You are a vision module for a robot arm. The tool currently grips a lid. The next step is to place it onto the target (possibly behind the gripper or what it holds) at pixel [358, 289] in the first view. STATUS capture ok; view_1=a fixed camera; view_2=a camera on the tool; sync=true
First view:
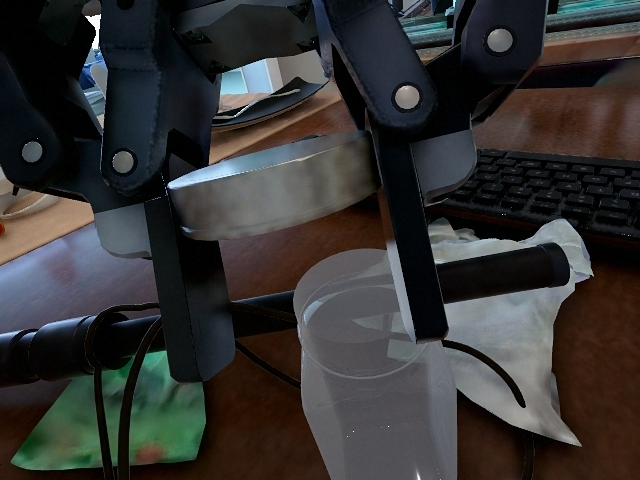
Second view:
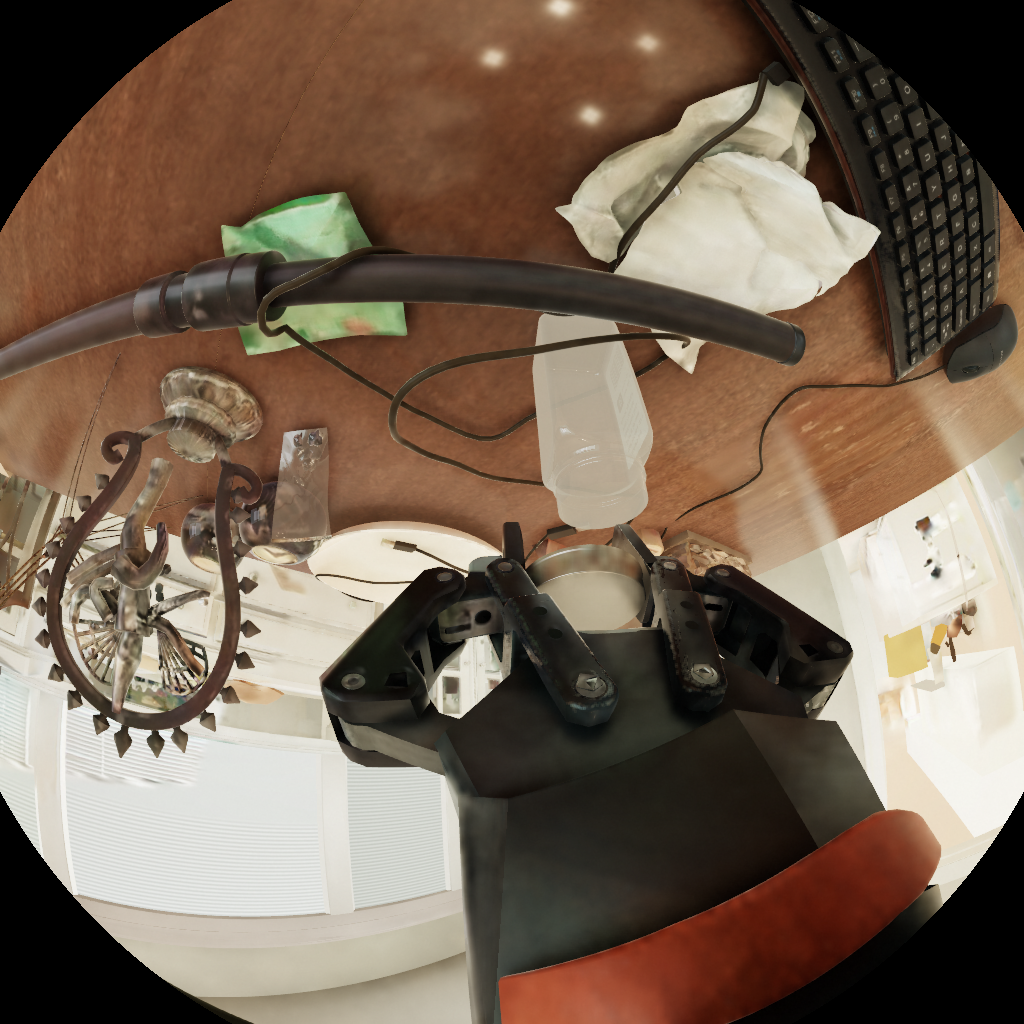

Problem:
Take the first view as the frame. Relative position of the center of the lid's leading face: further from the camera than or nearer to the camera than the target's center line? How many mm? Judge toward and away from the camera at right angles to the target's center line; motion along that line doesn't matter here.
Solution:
Nearer, 0.3 mm
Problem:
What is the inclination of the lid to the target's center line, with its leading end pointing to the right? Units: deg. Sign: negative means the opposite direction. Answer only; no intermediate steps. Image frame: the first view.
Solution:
1.9
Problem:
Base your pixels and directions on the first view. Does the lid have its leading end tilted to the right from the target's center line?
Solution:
Yes
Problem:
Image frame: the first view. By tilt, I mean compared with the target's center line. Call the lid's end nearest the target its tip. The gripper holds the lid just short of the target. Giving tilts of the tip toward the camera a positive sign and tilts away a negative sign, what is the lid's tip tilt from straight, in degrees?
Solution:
+15.4°
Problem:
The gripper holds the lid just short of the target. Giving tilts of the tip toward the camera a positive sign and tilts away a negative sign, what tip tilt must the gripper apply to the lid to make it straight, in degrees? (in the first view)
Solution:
-15.4°
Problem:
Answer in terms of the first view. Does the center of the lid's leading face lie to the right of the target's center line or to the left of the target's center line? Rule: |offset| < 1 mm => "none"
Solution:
Left
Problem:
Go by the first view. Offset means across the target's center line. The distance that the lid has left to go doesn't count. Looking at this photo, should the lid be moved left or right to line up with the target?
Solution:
It should be moved right.
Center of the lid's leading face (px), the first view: (284, 201)
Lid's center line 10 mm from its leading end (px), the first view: (272, 157)
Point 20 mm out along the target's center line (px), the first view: (348, 227)
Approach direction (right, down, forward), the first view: [0.18, 0.81, 0.56]
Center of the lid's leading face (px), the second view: (580, 584)
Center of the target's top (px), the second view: (603, 508)
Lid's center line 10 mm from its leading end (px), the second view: (583, 607)
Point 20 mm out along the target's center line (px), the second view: (612, 554)
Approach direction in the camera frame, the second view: [-0.05, -0.87, 0.50]
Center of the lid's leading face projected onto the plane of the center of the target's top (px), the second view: (570, 510)
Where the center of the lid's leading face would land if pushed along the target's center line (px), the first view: (310, 299)
